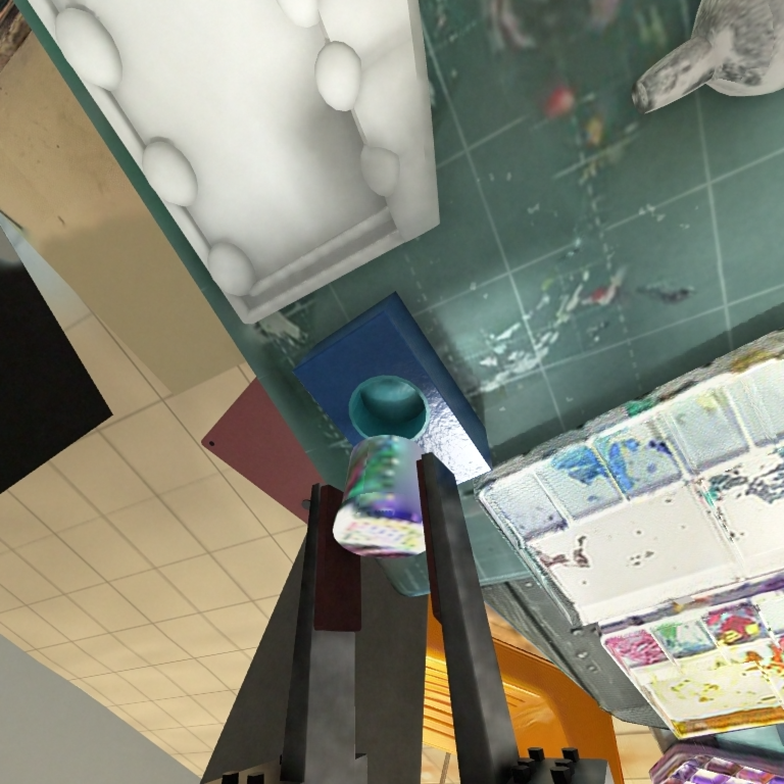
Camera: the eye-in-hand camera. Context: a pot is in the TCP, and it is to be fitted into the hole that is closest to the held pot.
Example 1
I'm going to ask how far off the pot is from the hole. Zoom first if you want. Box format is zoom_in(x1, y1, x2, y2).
zoom_in(250, 320, 500, 570)
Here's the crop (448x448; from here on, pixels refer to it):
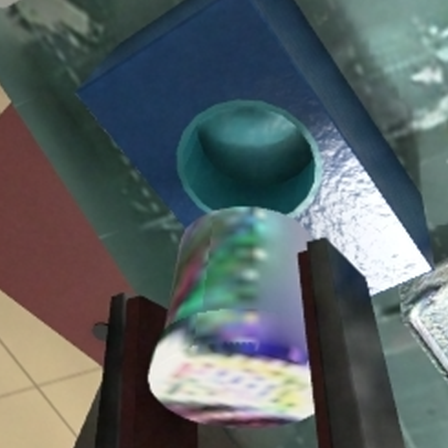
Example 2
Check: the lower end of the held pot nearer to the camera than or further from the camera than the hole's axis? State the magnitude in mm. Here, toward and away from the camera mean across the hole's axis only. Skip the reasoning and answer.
further, 6.3 mm
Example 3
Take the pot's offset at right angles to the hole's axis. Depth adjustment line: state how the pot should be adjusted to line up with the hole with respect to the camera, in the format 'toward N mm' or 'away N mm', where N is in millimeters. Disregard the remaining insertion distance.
toward 6.3 mm
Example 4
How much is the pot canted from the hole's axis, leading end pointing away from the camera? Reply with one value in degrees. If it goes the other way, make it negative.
-16
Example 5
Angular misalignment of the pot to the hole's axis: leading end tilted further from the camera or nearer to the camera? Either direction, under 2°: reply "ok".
nearer
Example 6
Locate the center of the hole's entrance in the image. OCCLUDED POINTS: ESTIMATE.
[248, 167]
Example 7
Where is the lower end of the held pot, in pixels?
[247, 249]
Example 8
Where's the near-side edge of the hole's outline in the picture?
[262, 107]
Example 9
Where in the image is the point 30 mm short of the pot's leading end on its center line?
[241, 387]
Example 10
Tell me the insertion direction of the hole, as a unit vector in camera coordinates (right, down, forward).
[0.13, -0.44, 0.89]
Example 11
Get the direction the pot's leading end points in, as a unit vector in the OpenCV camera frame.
[0.03, -0.70, 0.72]
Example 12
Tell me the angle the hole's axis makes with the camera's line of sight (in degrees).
31°
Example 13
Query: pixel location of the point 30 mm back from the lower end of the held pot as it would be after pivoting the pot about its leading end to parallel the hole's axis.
[222, 355]
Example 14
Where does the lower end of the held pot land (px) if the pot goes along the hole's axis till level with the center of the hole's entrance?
[259, 193]
